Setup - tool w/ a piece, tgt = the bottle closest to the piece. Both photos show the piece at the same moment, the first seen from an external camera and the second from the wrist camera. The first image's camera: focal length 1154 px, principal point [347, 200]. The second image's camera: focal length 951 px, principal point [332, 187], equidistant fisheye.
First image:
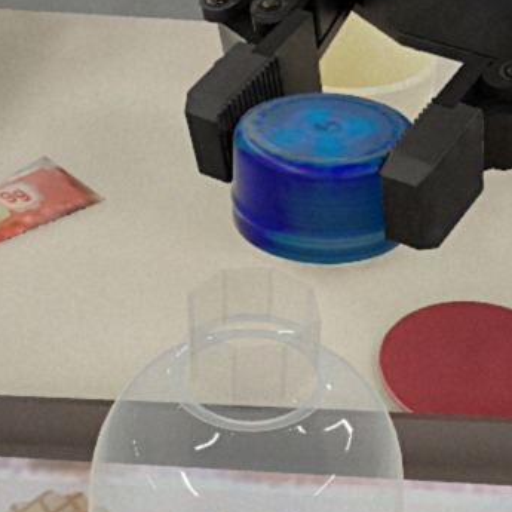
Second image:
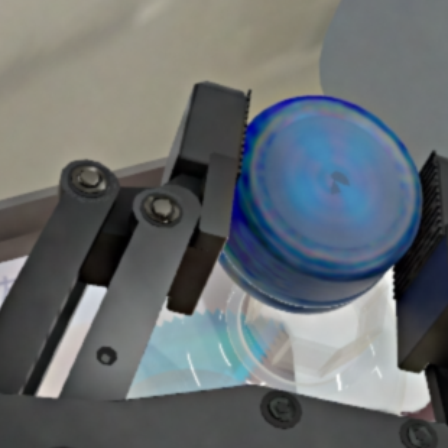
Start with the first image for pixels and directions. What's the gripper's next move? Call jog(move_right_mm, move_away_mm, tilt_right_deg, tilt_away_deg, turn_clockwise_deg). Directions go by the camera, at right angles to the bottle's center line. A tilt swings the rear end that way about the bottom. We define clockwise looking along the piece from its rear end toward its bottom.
jog(-11.8, 5.3, 1, -5, 0)

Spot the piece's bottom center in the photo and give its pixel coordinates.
[323, 216]

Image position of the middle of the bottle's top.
[253, 307]

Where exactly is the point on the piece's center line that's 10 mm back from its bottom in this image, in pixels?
[325, 165]

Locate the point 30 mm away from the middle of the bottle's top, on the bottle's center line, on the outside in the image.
[256, 173]

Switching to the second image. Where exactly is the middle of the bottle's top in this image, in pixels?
[326, 291]

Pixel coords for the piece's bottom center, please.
[297, 224]

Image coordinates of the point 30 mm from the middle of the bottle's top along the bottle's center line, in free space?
[381, 219]

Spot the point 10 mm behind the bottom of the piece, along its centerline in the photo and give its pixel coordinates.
[317, 199]

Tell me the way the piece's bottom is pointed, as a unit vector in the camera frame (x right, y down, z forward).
[-0.36, 0.42, 0.84]

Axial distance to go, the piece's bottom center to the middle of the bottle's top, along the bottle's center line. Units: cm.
2.53 cm

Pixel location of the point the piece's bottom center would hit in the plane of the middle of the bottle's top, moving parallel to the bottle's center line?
[260, 285]

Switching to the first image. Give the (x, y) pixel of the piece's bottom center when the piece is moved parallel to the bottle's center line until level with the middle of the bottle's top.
[315, 328]

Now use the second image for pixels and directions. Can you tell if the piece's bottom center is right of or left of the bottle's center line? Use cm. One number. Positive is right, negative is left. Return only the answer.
-1.30

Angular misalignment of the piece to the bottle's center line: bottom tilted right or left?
left

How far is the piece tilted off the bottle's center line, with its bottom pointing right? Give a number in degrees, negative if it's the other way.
-3
